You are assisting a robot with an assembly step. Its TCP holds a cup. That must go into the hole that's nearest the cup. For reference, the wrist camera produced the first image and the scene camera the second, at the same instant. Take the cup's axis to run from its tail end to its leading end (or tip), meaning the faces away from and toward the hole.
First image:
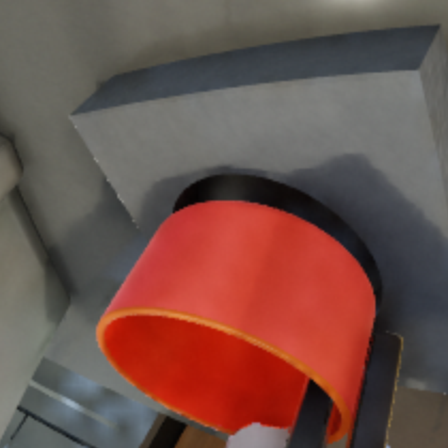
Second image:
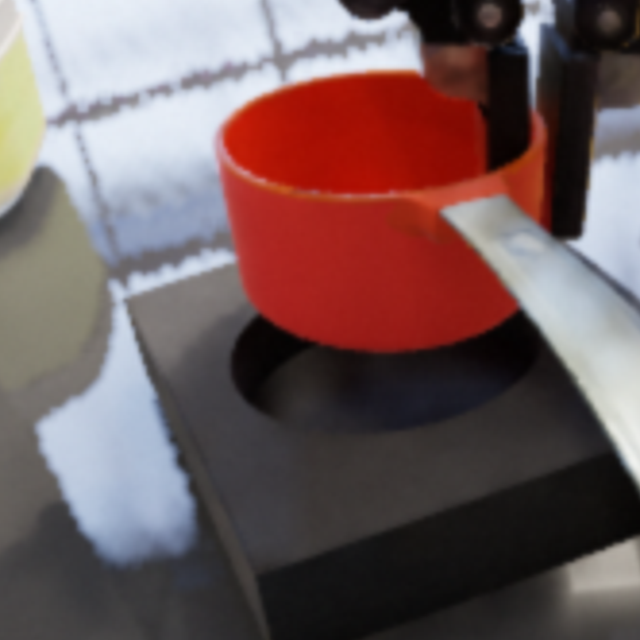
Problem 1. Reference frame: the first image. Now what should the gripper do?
Swing the cup's tail end 6.2° to the left, pivoting on its leading end. Move the cup 7.7 mm away from the viewer. Then guide it straight in.

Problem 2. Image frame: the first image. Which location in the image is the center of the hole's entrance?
[271, 265]

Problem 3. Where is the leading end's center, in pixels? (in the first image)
[264, 278]

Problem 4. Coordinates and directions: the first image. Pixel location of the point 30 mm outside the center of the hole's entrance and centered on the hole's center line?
[221, 351]

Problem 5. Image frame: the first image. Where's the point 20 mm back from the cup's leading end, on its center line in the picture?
[236, 343]

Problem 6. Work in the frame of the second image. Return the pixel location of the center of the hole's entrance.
[384, 337]

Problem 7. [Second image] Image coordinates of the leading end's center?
[388, 275]

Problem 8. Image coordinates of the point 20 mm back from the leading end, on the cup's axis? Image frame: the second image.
[383, 185]

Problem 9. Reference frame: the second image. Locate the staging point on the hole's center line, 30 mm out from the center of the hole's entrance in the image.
[359, 201]

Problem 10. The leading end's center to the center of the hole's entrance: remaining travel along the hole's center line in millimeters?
10.0 mm

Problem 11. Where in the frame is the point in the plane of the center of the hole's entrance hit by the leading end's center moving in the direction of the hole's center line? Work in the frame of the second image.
[395, 318]

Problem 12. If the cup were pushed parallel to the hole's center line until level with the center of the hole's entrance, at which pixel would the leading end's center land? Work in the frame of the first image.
[279, 251]

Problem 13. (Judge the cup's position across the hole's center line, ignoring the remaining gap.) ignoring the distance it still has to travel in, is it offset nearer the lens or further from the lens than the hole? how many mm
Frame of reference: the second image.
further from the lens, 7.1 mm
